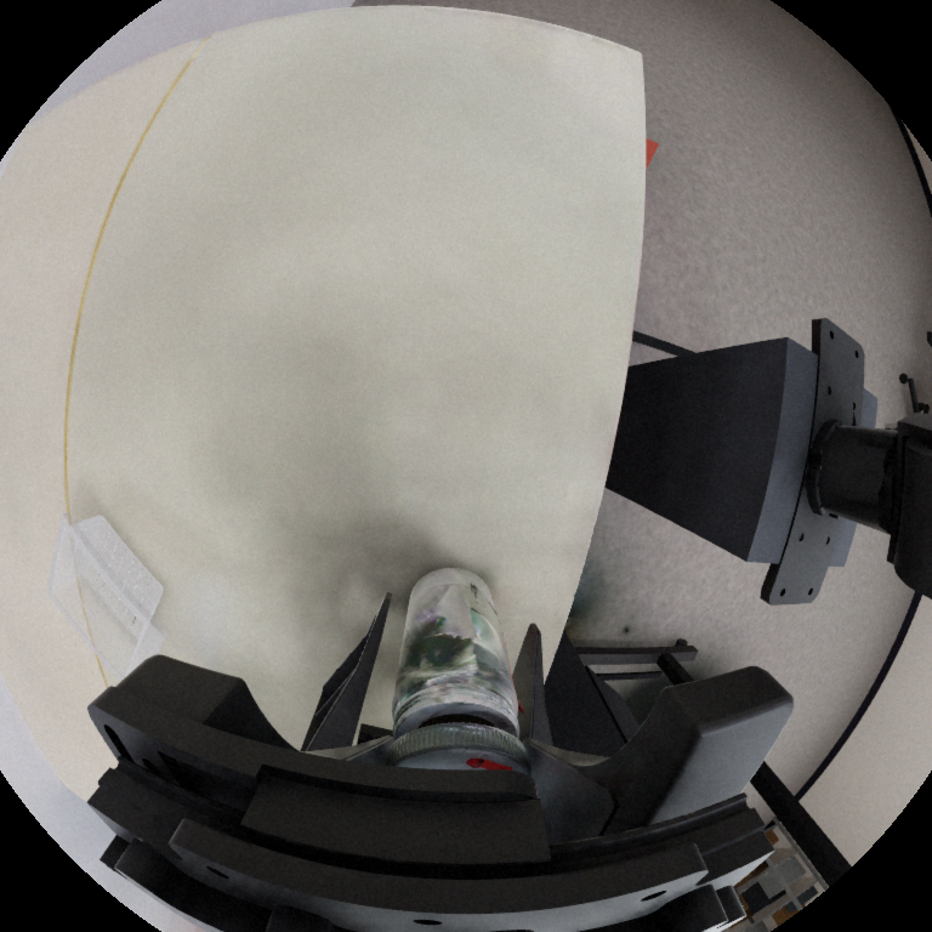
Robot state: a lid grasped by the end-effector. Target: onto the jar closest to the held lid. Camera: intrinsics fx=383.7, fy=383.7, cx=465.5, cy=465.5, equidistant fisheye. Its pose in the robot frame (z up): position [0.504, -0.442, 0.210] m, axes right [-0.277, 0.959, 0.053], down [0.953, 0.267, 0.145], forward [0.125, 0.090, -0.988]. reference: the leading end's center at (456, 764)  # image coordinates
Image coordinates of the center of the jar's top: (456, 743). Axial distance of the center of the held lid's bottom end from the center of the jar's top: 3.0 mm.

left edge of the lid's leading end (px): (385, 763)
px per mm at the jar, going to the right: 2.8
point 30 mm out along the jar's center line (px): (459, 810)
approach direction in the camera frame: [-0.05, -0.14, 0.99]
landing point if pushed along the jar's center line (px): (456, 758)
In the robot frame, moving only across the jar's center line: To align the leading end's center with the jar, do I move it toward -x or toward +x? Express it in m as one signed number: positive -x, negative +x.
0.0092
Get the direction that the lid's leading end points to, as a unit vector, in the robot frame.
[-0.03, 0.00, -1.00]
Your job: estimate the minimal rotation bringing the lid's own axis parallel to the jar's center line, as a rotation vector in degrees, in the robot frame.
[0, -2, 0]
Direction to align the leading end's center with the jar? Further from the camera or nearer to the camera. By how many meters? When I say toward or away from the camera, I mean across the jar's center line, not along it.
0.0095 m nearer
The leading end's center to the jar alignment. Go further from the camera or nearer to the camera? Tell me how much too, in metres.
0.0095 m nearer
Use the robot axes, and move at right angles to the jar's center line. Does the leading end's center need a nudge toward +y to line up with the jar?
no
